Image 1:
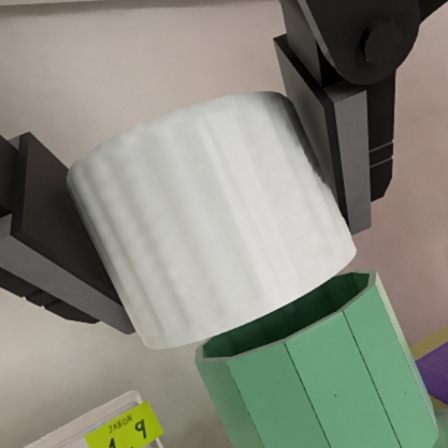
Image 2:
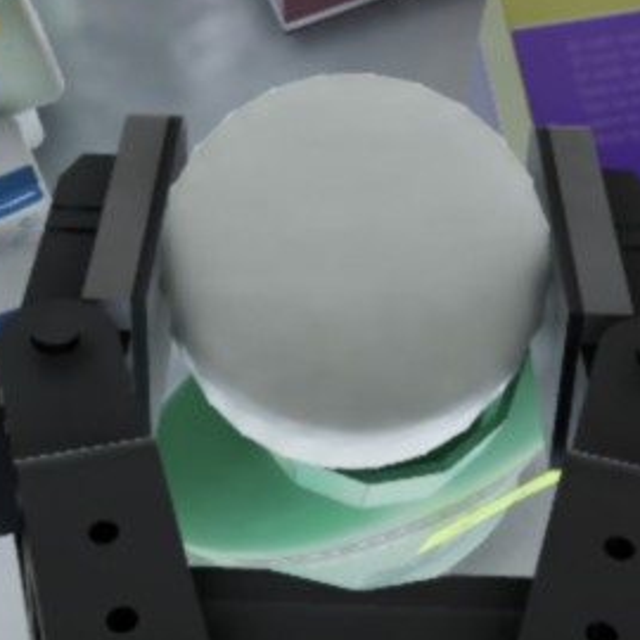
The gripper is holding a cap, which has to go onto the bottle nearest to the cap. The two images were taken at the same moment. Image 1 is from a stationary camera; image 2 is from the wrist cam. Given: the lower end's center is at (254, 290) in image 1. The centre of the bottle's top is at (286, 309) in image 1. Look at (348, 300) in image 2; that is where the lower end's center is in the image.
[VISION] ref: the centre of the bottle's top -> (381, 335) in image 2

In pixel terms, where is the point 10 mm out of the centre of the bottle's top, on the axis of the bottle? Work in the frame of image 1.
(265, 262)
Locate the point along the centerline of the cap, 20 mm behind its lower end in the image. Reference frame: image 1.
(212, 196)
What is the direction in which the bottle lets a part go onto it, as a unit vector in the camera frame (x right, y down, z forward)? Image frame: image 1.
[0.39, 0.92, 0.06]
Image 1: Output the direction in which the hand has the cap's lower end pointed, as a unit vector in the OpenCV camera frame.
[0.38, 0.91, 0.13]
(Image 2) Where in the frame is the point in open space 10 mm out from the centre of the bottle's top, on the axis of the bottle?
(385, 319)
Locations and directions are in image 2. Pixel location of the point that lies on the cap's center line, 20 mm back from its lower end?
(354, 274)
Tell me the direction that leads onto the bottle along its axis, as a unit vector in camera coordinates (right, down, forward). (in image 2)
[-0.01, 0.36, 0.93]
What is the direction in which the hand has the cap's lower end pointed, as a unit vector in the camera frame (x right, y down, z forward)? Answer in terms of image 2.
[-0.01, 0.29, 0.96]
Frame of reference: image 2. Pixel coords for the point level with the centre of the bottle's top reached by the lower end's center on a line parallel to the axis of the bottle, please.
(347, 309)
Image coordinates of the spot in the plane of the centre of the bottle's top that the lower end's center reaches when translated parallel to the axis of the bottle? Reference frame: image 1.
(265, 315)
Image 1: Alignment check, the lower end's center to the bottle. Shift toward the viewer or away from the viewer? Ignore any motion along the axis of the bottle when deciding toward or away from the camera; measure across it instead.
Toward
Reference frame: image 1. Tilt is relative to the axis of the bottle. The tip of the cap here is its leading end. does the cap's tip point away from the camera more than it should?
yes
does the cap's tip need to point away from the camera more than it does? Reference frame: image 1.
no
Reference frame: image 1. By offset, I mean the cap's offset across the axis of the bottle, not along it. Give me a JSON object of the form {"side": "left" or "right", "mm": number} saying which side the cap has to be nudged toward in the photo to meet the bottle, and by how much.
{"side": "right", "mm": 4.2}
